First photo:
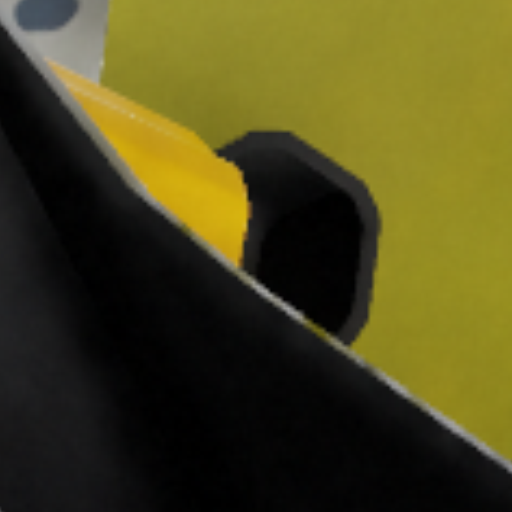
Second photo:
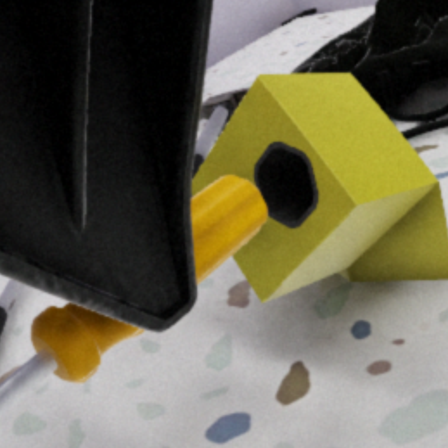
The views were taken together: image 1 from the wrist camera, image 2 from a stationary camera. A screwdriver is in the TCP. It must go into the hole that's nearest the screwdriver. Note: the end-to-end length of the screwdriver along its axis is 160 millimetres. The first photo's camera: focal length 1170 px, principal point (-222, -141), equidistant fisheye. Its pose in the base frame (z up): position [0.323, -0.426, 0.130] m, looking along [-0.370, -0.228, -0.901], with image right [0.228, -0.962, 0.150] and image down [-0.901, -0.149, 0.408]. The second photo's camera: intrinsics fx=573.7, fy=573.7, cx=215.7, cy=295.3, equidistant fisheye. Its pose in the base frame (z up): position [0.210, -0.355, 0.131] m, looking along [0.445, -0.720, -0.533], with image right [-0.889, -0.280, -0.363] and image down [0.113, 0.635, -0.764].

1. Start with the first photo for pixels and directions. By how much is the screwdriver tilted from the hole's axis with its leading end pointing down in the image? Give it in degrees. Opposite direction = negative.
4

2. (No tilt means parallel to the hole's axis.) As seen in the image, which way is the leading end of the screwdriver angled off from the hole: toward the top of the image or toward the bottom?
bottom

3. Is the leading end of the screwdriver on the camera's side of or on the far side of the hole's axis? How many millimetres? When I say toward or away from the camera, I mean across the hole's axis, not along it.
far side, 2 mm

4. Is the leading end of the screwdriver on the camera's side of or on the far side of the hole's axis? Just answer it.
far side

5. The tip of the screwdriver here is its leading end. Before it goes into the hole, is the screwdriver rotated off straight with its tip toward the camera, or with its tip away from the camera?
It's rotated with its tip toward the camera.

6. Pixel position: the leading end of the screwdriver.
(172, 240)

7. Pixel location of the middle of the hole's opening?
(255, 260)

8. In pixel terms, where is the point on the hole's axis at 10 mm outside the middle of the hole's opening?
(223, 252)

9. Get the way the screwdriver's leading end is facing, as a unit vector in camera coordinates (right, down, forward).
[0.80, 0.43, 0.43]

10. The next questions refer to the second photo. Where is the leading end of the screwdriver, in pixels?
(243, 201)

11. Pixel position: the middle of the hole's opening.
(284, 185)

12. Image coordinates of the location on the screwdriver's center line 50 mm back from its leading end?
(110, 308)

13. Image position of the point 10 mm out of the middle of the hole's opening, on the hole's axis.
(260, 190)

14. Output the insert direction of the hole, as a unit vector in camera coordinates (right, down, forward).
[0.75, -0.28, 0.59]

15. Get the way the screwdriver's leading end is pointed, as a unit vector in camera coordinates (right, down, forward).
[0.61, -0.56, 0.55]

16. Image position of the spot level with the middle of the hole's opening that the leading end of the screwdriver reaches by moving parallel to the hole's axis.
(288, 190)

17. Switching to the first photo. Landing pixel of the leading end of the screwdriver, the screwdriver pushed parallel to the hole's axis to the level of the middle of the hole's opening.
(235, 256)

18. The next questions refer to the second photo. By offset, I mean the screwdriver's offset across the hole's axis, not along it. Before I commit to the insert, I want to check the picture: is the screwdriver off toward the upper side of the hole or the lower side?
It's off toward the lower side in the picture.

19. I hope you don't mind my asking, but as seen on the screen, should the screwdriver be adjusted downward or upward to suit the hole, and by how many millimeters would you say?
Upward, 2 mm

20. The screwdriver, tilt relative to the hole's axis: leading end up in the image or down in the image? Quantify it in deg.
up, 18 degrees

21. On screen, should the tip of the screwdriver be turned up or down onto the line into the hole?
down
